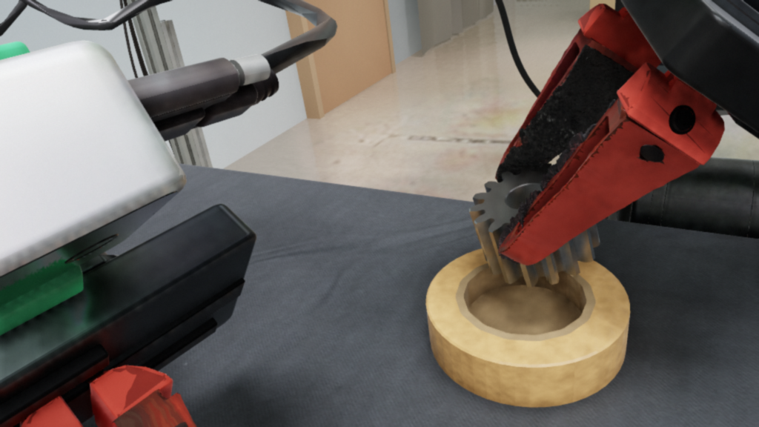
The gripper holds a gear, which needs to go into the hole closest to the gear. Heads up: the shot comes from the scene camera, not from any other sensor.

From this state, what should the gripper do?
Tilt the gear's back end 12.0 deg right and 7.1 deg farther from the camera, pivoting on its leading end. Move the gear 6.3 mm left and 16.0 mm closer to the camera. Then guide it straight in.
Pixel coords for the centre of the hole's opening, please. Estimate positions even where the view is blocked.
(523, 294)
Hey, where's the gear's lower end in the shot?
(540, 248)
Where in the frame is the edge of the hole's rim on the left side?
(463, 292)
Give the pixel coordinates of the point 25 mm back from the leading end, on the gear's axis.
(526, 196)
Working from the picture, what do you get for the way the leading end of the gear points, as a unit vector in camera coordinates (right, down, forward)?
[0.35, 0.78, 0.51]
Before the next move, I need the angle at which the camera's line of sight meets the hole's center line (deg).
52.3 deg
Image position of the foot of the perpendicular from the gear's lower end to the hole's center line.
(523, 272)
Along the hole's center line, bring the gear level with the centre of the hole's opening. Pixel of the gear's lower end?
(540, 270)
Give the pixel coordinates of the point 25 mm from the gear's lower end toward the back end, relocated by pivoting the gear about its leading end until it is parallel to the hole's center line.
(541, 190)
